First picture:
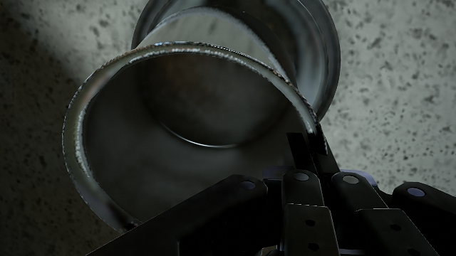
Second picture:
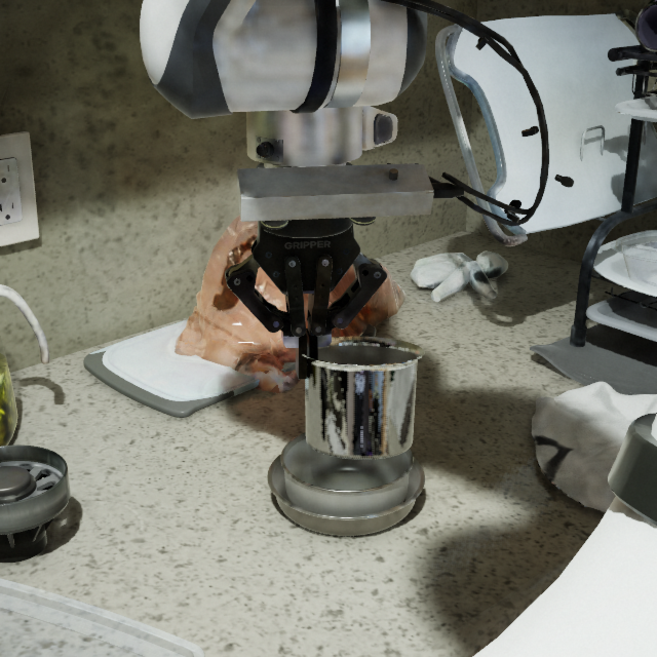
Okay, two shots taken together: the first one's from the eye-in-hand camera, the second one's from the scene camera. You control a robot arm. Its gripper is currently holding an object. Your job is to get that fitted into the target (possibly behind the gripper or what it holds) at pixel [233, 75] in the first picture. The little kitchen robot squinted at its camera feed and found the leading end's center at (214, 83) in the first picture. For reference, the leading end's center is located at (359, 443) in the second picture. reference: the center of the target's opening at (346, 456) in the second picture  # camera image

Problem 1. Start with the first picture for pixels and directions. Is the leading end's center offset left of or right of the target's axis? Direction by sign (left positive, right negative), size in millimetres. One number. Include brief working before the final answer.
Leading end at (214, 83), target at (233, 75)
Gap along the axis ≈ 9.8 mm
Pushed straight in, it lands at (215, 79)
Its miss has a component of 18.4 px left
Scale that way ≈ 1.69 px/mm
Offset = 18.4 / 1.69 = 10.9 mm
Final answer: 10.9

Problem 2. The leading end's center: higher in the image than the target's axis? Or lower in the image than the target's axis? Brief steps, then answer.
Leading end at (214, 83), target at (233, 75)
Gap along the axis ≈ 9.8 mm
Pushed straight in, it lands at (215, 79)
Its miss has a component of 4.3 px down in the image
Scale that way ≈ 1.65 px/mm
Offset = 4.3 / 1.65 = 2.6 mm
Final answer: Lower

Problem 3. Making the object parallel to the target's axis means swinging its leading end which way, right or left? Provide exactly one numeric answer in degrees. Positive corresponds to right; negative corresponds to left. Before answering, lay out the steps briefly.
Leading end at (214, 83)
50 mm back along its center line: (203, 129)
If it were straight, that would be at (207, 111)
The difference has a component of 5.3 px left
At about 2.19 px/mm, that's 5.3 / 2.19 = 2.4 mm
Its tail end leans asin(2.4 / 50) = 3° that way, so its leading end points right
Final answer: -3

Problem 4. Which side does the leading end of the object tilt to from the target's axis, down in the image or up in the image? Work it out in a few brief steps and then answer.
Leading end at (214, 83)
50 mm back along its center line: (203, 129)
If it were straight, that would be at (207, 111)
The difference has a component of 18.6 px down in the image
At about 2.06 px/mm, that's 18.6 / 2.06 = 9.0 mm
Its tail end leans asin(9.0 / 50) = 10° that way, so its leading end points up in the image
Final answer: Up

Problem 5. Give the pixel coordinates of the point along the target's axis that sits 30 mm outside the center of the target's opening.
(233, 88)

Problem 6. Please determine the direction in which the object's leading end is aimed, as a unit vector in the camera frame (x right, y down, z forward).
[0.08, -0.52, 0.85]

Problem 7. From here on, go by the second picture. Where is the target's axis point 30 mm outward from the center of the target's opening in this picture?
(347, 424)

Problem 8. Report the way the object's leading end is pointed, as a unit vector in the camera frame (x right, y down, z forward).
[-0.02, 0.98, 0.21]

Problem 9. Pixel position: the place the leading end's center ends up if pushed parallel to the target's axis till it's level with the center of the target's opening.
(358, 453)
